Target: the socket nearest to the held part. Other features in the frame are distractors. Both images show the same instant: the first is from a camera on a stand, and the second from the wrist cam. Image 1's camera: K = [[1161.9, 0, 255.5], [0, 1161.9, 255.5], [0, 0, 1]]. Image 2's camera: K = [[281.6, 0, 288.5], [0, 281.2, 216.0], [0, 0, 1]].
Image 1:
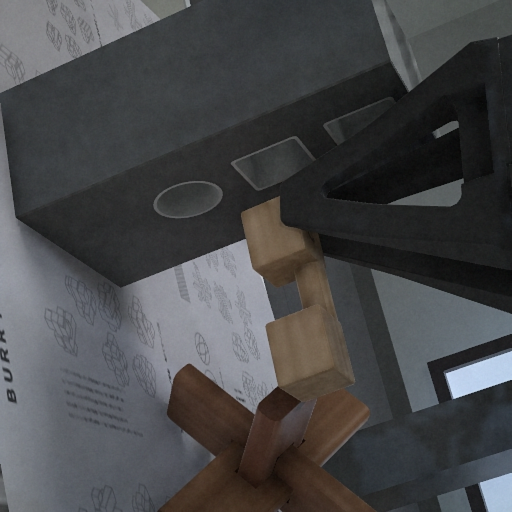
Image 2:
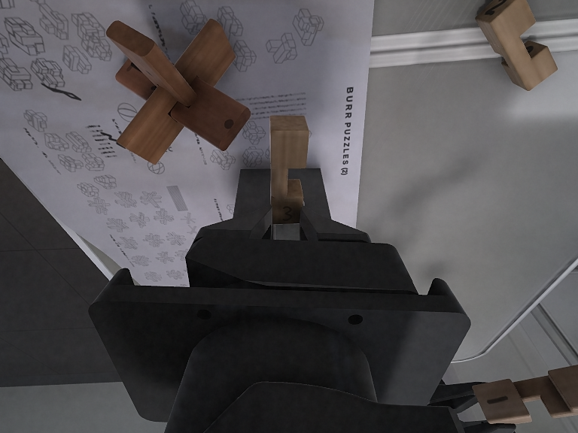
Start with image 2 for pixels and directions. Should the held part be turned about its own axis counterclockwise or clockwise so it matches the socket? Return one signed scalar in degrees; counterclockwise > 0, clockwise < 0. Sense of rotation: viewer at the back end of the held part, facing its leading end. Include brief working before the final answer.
Across its leading end, its midline runs from [270, 215] to [299, 214]
Matched to the socket, that would run from [270, 214] to [299, 214]
So it's rolled about 2° counterclockwise
Final answer: -2
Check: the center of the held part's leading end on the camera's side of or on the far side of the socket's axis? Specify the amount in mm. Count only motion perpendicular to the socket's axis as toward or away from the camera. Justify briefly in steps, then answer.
Image 2: leading end at [285, 214], socket at [291, 235]
Image 1: leading end at [276, 212], socket at [276, 164]
Let g be the gap along the axis, d the offset away from image 2's camera, and s the offset to the right in image 2
s ≈ -3.9 mm
In image 2 it looks 13.3 mm out along the axis: 0.69 g + 0.73 d + 0.01 s = 13.3
In image 1 it looks -3.6 mm across the axis (right is positive): -0.98 d - 0.21 s = -3.6
Solving: g = 14.6 mm, d = 4.5 mm
Final answer: 4.5 mm to the far side
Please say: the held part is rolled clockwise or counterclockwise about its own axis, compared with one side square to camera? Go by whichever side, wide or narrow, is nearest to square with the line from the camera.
counterclockwise
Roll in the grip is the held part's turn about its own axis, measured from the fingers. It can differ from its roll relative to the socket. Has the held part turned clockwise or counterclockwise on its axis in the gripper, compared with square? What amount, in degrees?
6° counterclockwise
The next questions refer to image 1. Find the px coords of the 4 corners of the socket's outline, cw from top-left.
[233, 162], [294, 137], [317, 165], [259, 189]
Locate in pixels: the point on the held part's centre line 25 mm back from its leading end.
[292, 279]
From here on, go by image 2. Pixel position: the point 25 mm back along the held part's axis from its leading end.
[286, 183]
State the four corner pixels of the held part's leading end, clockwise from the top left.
[270, 205], [298, 204], [301, 224], [271, 225]
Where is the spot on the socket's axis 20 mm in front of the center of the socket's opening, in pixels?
[291, 213]
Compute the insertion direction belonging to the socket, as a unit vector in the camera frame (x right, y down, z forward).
[-0.01, 0.73, 0.68]
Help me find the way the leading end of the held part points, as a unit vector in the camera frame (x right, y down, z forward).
[-0.04, 0.74, 0.67]
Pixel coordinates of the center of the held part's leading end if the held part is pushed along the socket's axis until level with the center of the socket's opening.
[285, 230]
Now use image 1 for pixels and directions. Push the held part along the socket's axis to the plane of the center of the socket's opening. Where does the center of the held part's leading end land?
[267, 174]
